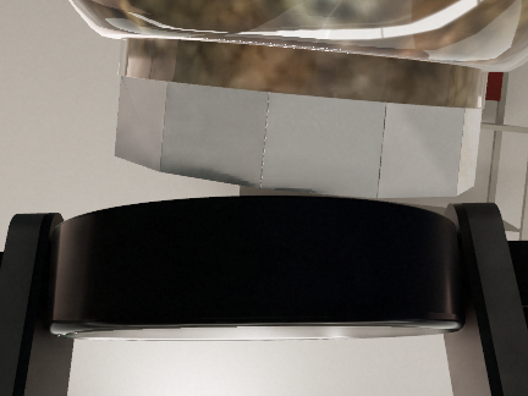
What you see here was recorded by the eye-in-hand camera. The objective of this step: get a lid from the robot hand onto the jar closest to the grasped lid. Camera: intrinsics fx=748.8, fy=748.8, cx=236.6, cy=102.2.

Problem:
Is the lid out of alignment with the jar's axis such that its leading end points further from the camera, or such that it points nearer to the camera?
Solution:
further

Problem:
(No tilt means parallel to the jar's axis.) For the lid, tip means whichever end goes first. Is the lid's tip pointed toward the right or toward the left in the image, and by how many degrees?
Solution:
Toward the left, 7°

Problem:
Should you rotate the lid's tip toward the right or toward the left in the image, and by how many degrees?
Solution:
Toward the right, 7°
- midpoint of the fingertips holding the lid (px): [253, 238]
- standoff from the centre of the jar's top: 12.0 mm
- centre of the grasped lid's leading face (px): [253, 236]
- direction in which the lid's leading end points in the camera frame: [-0.01, -0.94, 0.33]
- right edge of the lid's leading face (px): [449, 233]
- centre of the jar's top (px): [290, 165]
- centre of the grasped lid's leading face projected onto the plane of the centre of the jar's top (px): [260, 162]
